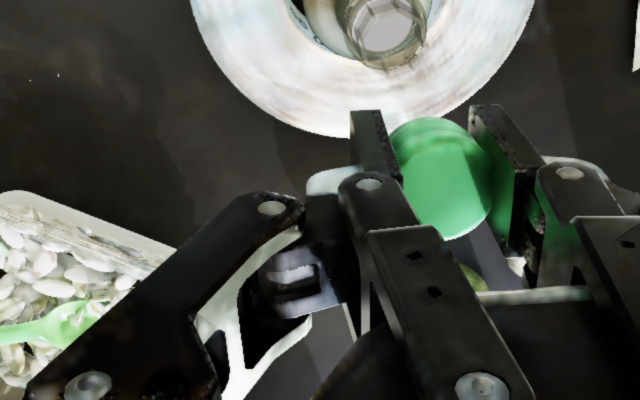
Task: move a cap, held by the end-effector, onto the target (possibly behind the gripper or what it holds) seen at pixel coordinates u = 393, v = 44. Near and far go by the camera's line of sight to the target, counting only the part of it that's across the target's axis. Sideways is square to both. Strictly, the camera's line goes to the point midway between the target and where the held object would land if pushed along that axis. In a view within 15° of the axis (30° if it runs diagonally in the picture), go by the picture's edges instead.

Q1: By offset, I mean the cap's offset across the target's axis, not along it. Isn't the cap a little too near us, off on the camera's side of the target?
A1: No

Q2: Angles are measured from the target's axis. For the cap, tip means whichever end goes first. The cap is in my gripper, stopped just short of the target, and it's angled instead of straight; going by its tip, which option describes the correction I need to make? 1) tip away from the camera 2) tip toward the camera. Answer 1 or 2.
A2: 2

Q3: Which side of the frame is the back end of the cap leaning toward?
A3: Right
